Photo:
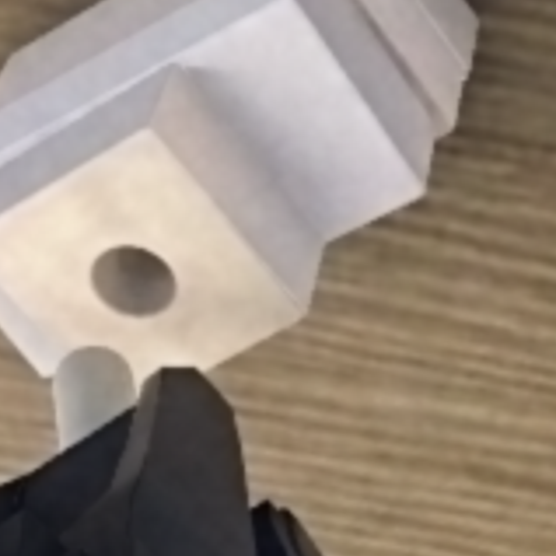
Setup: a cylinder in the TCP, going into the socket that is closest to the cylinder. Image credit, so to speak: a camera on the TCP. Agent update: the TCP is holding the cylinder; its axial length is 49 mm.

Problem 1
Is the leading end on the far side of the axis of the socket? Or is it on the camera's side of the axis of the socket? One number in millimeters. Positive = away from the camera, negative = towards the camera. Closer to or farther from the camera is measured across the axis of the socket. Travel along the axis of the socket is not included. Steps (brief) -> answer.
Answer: Leading end at (92, 382), socket at (133, 282)
Gap along the axis ≈ 16.0 mm
Pushed straight in, it lands at (125, 294)
Its miss has a component of 14.1 px away from the camera
Scale that way ≈ 6.83 px/mm
Offset = 14.1 / 6.83 = 2.1 mm
Final answer: 2.1

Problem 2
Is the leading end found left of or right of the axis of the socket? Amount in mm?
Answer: 0.3 mm left

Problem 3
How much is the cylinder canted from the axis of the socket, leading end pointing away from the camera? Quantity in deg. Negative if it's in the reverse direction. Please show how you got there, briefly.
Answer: Leading end at (92, 382)
10 mm back along its center line: (100, 424)
If it were straight, that would be at (70, 441)
The difference has a component of 21.3 px towards the camera
At about 7.08 px/mm, that's 21.3 / 7.08 = 3.0 mm
Its tail end leans asin(3.0 / 10) = 17° that way, so its leading end points away from the camera
Final answer: 17

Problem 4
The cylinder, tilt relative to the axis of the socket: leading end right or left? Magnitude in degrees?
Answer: 13° left

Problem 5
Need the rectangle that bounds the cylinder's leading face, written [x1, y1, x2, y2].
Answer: [52, 345, 133, 417]

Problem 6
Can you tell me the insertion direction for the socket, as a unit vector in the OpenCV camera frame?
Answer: [0.18, -0.57, 0.80]

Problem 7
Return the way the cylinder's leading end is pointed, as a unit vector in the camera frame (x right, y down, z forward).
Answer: [-0.13, -0.38, 0.91]

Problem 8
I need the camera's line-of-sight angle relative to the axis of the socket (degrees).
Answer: 39

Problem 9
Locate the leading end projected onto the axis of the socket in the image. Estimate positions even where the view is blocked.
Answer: (100, 369)
